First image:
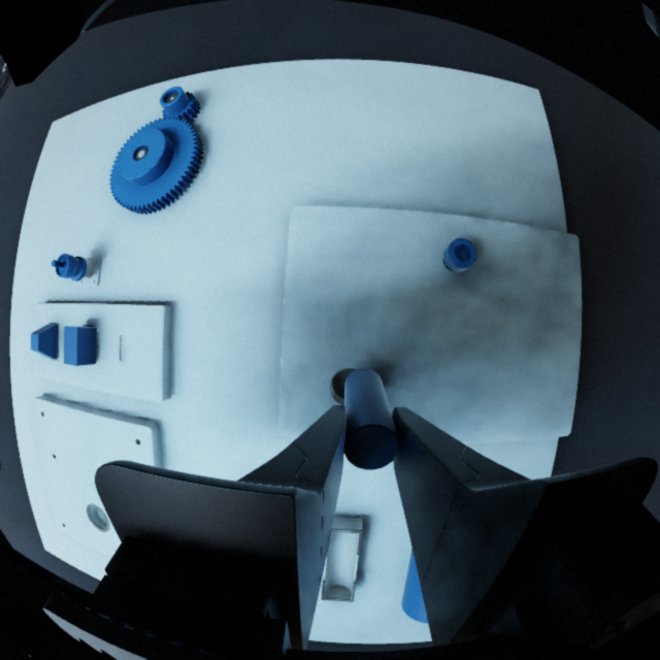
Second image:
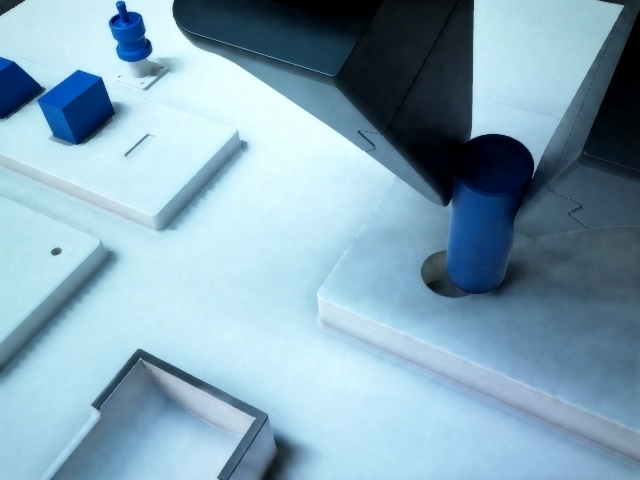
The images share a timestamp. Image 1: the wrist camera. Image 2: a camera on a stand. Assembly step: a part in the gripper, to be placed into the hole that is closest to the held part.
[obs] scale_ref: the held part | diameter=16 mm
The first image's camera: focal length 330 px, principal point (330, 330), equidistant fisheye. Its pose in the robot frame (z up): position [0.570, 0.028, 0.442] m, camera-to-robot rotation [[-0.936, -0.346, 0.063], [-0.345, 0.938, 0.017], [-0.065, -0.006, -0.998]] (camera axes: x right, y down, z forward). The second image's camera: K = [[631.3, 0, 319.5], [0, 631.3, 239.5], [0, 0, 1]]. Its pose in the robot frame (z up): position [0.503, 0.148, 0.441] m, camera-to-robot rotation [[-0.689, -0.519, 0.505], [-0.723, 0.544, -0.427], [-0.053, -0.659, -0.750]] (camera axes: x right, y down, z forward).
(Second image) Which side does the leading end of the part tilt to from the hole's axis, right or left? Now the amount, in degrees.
Right, 1 deg
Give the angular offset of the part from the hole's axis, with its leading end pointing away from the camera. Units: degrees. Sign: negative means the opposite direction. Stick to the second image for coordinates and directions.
13
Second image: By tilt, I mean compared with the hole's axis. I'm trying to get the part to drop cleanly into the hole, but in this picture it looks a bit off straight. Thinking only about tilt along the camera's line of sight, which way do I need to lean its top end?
Away from the camera
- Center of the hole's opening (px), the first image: (349, 387)
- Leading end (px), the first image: (363, 385)
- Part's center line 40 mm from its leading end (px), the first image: (369, 433)
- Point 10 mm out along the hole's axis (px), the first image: (349, 391)
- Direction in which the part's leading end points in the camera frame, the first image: [0.04, -0.22, 0.98]
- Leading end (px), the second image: (475, 268)
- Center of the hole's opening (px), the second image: (451, 272)
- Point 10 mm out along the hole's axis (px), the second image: (455, 249)
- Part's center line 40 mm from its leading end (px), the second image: (490, 187)
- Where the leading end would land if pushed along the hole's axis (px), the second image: (473, 276)
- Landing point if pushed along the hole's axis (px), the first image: (363, 384)
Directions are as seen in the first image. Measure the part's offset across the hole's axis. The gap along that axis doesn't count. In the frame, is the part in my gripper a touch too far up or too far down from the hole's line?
up
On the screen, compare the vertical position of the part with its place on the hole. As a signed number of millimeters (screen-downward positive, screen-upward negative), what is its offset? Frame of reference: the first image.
-1.4 mm
